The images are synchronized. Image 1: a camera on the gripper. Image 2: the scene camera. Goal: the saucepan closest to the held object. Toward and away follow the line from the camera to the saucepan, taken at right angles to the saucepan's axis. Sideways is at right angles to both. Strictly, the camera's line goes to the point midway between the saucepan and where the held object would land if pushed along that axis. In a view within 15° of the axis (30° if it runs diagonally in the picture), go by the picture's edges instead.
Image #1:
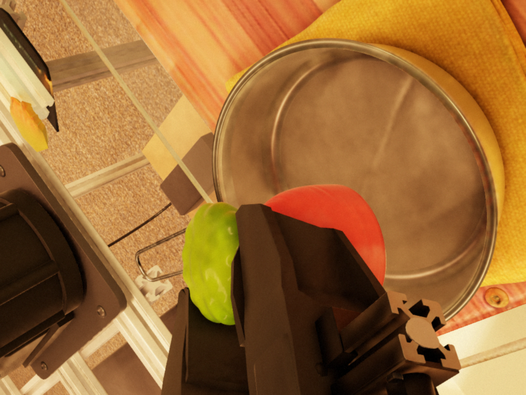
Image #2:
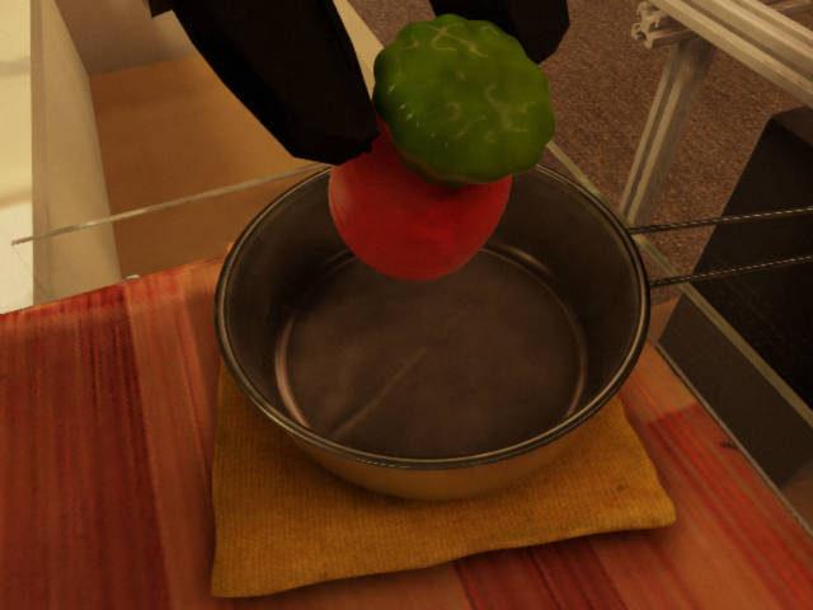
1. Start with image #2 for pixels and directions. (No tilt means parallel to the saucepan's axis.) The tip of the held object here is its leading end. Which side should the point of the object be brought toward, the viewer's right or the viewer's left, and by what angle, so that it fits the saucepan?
The viewer's right, 14.0°
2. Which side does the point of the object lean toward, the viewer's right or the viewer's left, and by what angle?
The viewer's left, 14.0°
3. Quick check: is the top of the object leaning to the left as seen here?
No.
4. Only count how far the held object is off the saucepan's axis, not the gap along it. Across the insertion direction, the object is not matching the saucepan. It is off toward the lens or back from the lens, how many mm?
Back from the lens, 10.0 mm.
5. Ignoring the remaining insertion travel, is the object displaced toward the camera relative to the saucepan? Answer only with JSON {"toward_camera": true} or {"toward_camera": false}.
{"toward_camera": false}
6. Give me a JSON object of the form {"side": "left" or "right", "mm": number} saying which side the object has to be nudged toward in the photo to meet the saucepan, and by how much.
{"side": "right", "mm": 4.9}
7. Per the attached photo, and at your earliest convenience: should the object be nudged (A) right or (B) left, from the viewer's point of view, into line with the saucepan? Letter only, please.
A
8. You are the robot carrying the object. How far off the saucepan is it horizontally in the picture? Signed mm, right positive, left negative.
-4.9 mm
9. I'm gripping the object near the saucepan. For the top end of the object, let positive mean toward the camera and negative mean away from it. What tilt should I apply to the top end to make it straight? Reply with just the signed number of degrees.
-21.7
